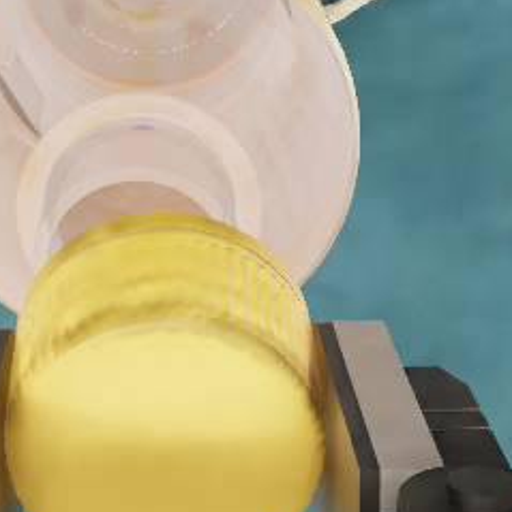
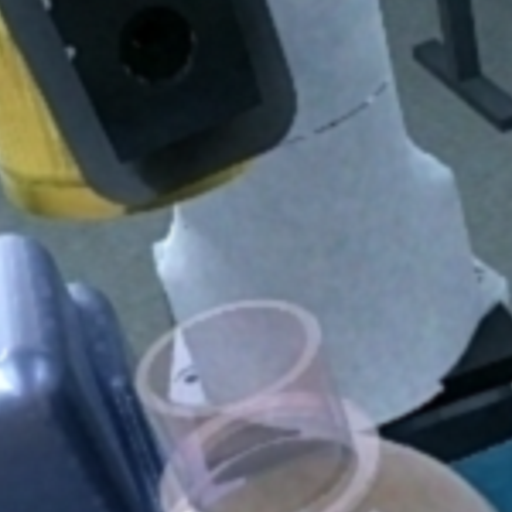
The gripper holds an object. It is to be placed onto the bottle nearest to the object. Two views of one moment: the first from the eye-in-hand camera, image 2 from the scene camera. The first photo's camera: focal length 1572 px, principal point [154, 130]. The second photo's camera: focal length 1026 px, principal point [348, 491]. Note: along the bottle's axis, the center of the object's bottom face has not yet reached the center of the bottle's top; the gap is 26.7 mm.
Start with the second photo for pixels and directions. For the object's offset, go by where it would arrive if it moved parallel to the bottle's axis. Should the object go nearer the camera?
Yes
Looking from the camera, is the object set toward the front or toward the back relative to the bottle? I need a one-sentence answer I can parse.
It is set toward the back.
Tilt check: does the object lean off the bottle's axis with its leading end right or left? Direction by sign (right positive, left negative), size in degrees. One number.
-6
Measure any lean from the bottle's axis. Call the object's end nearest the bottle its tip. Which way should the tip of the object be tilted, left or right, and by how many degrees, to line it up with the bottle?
Right, 6 degrees
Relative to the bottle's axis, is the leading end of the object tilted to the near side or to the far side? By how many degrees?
Near side, 1°
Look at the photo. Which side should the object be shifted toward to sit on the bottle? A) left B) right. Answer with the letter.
B
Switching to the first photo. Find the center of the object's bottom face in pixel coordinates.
[163, 344]
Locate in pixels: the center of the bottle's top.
[136, 267]
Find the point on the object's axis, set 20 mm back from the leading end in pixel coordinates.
[165, 455]
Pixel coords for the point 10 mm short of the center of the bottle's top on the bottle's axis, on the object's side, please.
[134, 298]
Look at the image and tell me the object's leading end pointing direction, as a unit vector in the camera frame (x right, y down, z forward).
[0.00, -0.38, 0.93]
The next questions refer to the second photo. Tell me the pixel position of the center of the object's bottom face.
[136, 158]
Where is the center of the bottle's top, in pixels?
[226, 354]
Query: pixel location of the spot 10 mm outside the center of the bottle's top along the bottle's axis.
[202, 289]
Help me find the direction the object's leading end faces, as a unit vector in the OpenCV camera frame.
[0.13, 0.76, 0.64]
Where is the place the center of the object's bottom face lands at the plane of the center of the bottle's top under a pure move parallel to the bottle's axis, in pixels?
[209, 345]
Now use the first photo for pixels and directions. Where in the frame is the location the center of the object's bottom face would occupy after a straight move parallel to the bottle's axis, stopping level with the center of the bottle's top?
[165, 253]
